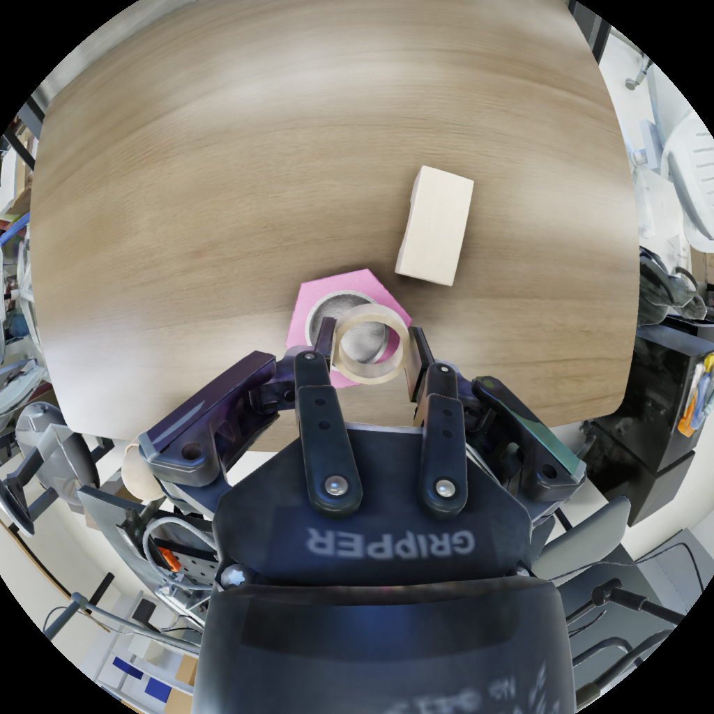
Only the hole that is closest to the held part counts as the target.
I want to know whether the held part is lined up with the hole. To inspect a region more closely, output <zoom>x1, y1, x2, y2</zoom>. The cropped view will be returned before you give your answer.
<zoom>260, 240, 460, 440</zoom>
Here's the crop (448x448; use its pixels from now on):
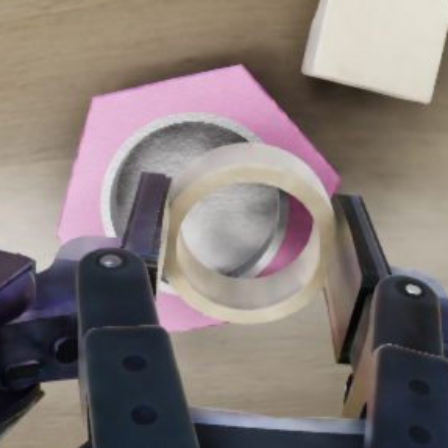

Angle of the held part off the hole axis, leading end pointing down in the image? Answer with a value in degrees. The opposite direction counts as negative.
-12

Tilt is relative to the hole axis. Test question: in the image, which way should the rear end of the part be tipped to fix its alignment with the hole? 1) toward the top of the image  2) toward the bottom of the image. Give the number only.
1

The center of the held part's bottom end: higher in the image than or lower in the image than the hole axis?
lower

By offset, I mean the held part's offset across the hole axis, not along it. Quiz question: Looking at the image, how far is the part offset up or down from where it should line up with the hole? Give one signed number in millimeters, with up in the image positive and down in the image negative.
-2.2 mm

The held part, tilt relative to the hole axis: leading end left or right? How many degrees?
1° left

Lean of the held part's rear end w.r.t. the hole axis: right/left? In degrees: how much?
1° right
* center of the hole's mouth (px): [193, 207]
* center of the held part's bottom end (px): [247, 221]
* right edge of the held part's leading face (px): [330, 221]
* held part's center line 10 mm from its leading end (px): [248, 240]
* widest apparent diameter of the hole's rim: 171 px
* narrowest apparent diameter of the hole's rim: 165 px
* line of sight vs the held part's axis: 26°

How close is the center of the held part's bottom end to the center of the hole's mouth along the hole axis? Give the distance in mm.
Hard to tell from nearly end-on: roughly 3 to 20 mm. A look from the side would settle it.
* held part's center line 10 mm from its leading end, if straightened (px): [247, 231]
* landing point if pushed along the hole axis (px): [247, 216]
